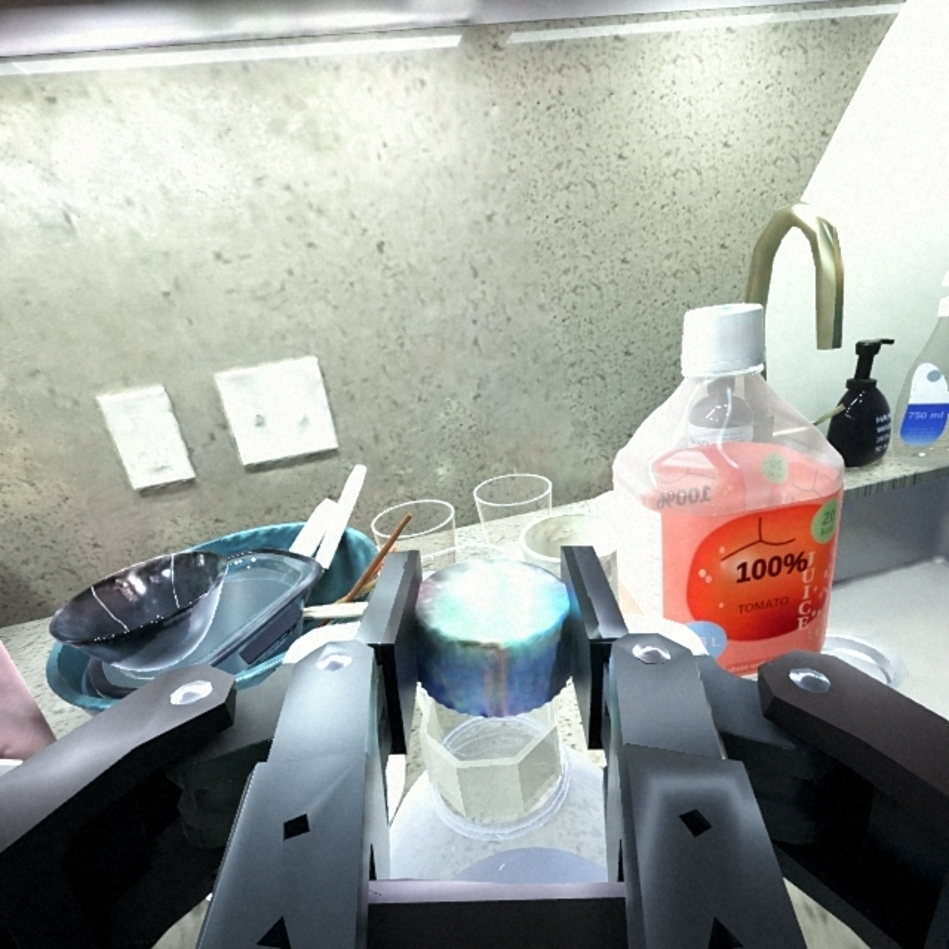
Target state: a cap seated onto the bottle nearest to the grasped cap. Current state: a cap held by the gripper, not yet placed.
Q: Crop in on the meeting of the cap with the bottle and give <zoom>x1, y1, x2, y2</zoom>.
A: <zoom>300, 530, 600, 830</zoom>
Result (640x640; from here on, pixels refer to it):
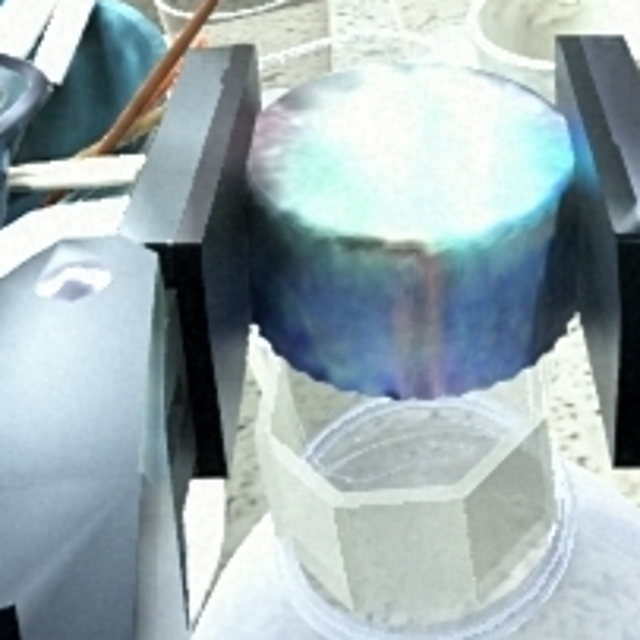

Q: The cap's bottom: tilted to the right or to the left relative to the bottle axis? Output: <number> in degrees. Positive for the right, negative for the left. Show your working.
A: Bottom at (411, 276)
10 mm back along its center line: (409, 191)
If it were straight, that would be at (398, 194)
The difference has a component of 11.3 px to the right
At about 10.22 px/mm, that's 11.3 / 10.22 = 1.1 mm
Its top leans asin(1.1 / 10) = 6° that way, so its bottom points to the left
Answer: -6

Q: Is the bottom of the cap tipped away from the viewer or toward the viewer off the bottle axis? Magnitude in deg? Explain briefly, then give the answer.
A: If it were straight, the cap would be seen about 50° from end-on
It's seen about 52° from end-on
Its top leans 52 - 50 = 2° away from the viewer, so its bottom points toward the viewer
Answer: toward, 2°

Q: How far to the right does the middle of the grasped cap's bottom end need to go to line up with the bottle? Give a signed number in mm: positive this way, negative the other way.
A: -2.6

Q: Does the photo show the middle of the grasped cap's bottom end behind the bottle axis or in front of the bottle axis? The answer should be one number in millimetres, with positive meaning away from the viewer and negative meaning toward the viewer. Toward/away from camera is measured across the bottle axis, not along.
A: 9.8

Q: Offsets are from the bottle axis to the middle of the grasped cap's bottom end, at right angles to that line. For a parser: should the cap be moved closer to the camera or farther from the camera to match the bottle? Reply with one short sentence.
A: It should be moved closer to the camera.
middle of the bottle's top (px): (400, 380)
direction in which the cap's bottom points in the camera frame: [0.03, 0.95, 0.32]
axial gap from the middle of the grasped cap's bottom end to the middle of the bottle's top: 3.4 mm
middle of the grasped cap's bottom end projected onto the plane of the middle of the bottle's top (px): (415, 303)
